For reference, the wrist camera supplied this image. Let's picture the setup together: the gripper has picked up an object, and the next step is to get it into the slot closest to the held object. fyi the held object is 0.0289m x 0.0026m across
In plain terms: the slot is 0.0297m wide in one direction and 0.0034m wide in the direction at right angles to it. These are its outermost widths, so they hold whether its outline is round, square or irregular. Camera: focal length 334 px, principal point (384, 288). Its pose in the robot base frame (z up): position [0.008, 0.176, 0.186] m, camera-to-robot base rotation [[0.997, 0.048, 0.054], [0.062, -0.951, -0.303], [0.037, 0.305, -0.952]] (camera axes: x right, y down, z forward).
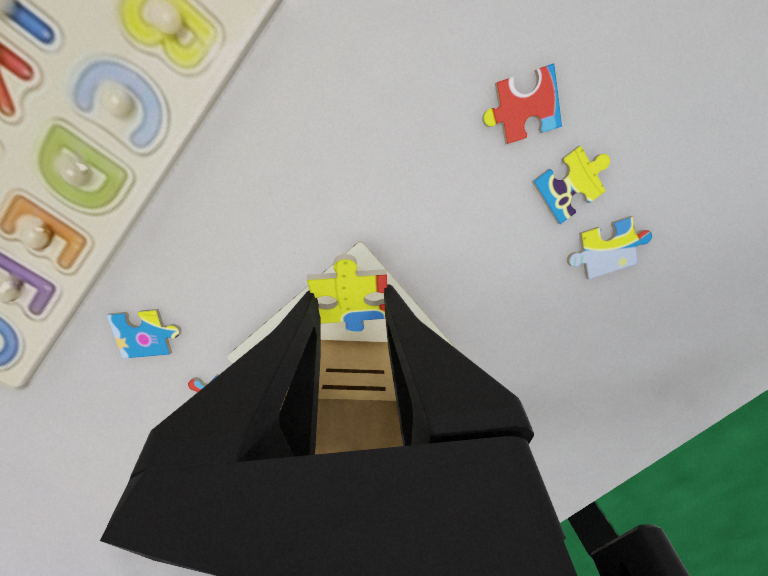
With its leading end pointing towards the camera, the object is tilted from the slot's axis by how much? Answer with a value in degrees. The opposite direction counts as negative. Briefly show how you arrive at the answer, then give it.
If it were straight, the object would be seen about 65° from end-on
It's seen about 32° from end-on
Its tail end leans 65 - 32 = 33° closer to the camera, so its leading end points farther from the camera
So: -33

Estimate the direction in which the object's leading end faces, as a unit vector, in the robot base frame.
[0.09, -0.83, -0.55]

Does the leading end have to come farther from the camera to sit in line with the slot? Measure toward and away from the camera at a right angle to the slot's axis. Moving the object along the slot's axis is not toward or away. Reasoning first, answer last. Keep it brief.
Leading end at (355, 330), slot at (353, 387)
Gap along the axis ≈ 27.7 mm
Pushed straight in, it lands at (353, 383)
Its miss has a component of 4.7 px farther from the camera
Scale that way ≈ 1.24 px/mm
Offset = 4.7 / 1.24 = 3.8 mm
So: No

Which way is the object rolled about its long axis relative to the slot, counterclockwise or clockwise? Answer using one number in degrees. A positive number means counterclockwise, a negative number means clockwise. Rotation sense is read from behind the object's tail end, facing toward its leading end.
3

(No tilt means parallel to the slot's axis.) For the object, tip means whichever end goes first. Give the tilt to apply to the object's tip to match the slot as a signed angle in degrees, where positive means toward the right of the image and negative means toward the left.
-6°

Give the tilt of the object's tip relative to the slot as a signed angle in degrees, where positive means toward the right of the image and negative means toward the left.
+6°

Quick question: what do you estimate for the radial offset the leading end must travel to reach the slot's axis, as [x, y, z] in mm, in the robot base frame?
[0.4, 0.0, 3.8]

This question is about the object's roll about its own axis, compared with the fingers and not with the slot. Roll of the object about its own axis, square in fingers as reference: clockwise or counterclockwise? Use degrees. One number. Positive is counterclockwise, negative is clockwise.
0
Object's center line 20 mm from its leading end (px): (351, 304)
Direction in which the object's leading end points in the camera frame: [0.02, 0.62, 0.78]
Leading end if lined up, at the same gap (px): (356, 333)
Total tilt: 34°
